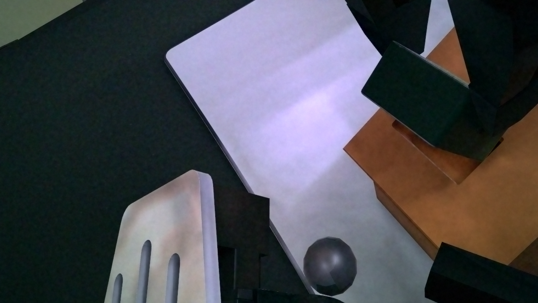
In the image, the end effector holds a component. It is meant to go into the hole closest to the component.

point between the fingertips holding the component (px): (441, 96)
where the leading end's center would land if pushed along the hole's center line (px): (473, 125)
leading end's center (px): (462, 113)
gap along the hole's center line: 13 mm
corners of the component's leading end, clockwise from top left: (443, 68), (520, 114), (483, 164), (413, 113)
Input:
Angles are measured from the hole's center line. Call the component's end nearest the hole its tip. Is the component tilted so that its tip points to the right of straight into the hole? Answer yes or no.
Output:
yes
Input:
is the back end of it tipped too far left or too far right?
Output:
left
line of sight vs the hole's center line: 28 degrees
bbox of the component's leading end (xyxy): [413, 68, 520, 164]
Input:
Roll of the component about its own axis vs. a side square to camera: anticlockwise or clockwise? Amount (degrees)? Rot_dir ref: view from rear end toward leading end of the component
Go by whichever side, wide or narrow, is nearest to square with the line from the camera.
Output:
clockwise, 8 degrees
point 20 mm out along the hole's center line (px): (425, 113)
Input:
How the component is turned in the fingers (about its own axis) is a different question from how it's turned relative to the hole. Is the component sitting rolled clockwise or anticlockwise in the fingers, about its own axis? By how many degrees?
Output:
anticlockwise, 4 degrees
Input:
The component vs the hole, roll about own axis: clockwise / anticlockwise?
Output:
anticlockwise
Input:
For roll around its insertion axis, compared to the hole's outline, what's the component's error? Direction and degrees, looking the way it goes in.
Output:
Counterclockwise 4°
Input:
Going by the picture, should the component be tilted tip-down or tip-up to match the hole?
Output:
tip-down
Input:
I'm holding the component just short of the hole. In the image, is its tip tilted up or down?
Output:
Up
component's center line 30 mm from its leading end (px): (419, 94)
